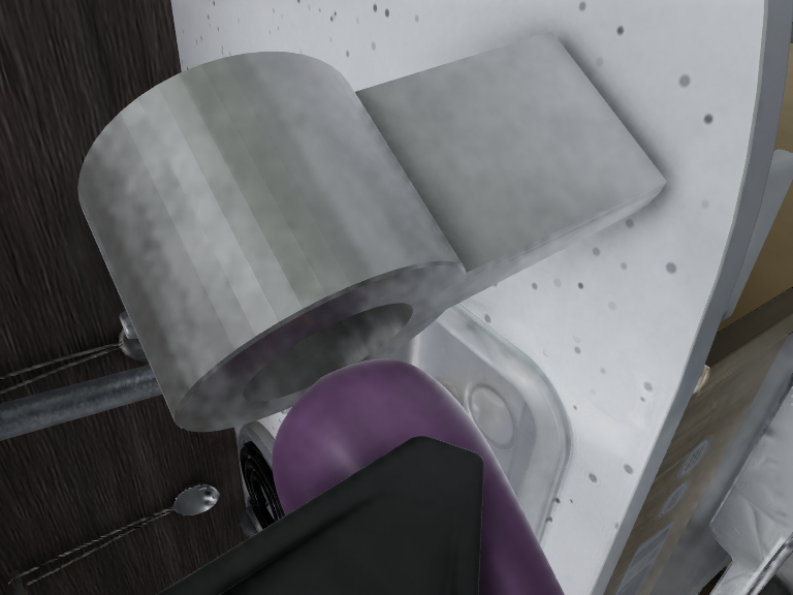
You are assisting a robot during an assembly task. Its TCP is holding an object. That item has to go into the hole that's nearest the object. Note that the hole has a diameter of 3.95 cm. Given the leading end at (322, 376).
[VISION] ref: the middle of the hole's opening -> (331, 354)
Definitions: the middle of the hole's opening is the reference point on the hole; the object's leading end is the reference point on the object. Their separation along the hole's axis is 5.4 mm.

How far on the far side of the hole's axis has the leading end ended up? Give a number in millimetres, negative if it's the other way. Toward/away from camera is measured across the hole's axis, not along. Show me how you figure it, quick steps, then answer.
Leading end at (322, 376), hole at (331, 354)
Gap along the axis ≈ 5.4 mm
Pushed straight in, it lands at (310, 351)
Its miss has a component of 12.0 px towards the camera
Scale that way ≈ 1.23 px/mm
Offset = 12.0 / 1.23 = 9.8 mm
Answer: -9.8
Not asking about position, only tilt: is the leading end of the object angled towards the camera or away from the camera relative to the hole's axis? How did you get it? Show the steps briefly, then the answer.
If it were straight, the object would be seen about 77° from end-on
It's seen about 79° from end-on
Its back end leans 79 - 77 = 2° away from the camera, so its leading end points towards the camera
Answer: Towards
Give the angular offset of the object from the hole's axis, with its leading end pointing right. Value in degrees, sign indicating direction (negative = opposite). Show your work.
Leading end at (322, 376)
10 mm back along its center line: (350, 420)
If it were straight, that would be at (346, 422)
The difference has a component of 4.2 px right
At about 5.37 px/mm, that's 4.2 / 5.37 = 0.8 mm
Its back end leans asin(0.8 / 10) = 5° that way, so its leading end points left
Answer: -5
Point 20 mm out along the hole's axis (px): (376, 439)
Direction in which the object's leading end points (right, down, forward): [-0.55, -0.80, 0.23]
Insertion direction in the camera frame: [-0.48, -0.83, 0.27]
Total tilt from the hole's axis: 5°
